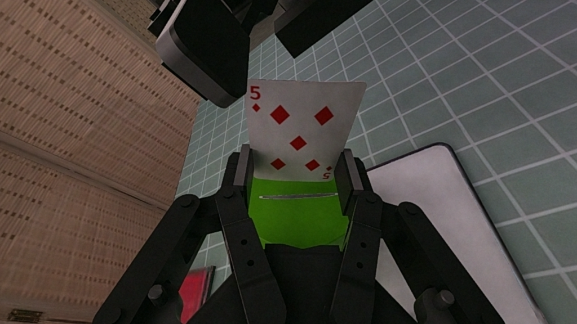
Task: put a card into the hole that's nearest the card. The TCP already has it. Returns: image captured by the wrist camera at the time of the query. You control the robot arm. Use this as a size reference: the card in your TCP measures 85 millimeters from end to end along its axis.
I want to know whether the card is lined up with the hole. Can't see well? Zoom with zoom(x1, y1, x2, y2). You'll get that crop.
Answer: zoom(180, 0, 430, 250)
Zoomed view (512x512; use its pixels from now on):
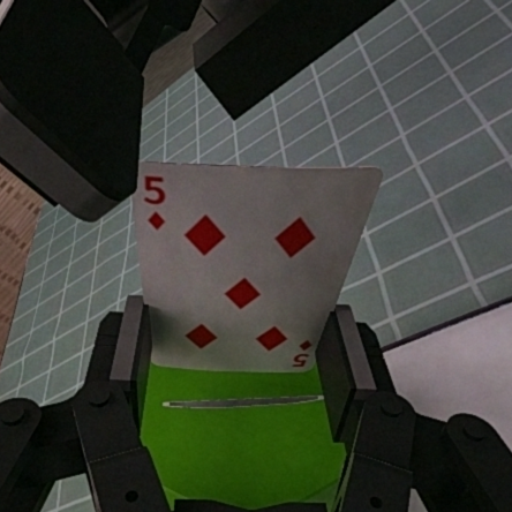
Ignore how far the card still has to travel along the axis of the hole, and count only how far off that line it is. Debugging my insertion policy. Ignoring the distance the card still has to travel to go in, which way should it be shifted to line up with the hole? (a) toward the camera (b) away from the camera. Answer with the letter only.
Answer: b
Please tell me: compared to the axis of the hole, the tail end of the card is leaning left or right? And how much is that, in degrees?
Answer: 6 deg right
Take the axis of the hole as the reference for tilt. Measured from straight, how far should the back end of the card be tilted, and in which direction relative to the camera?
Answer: 15°, away from the camera
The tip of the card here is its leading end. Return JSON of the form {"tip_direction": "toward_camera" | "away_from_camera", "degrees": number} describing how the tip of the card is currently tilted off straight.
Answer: {"tip_direction": "away_from_camera", "degrees": 15}
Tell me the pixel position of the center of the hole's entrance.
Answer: (244, 402)
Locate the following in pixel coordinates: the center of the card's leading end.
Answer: (231, 369)
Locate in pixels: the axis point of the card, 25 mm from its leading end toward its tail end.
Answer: (237, 328)
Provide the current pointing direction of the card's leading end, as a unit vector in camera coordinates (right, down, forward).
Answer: [-0.06, 0.56, 0.82]
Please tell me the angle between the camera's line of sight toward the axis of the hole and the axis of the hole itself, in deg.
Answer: 41
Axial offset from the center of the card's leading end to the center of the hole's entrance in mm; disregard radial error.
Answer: 24 mm
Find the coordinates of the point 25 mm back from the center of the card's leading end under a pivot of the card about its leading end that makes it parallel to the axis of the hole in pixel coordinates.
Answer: (228, 313)
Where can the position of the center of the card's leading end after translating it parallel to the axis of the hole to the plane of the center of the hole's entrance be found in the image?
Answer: (233, 415)
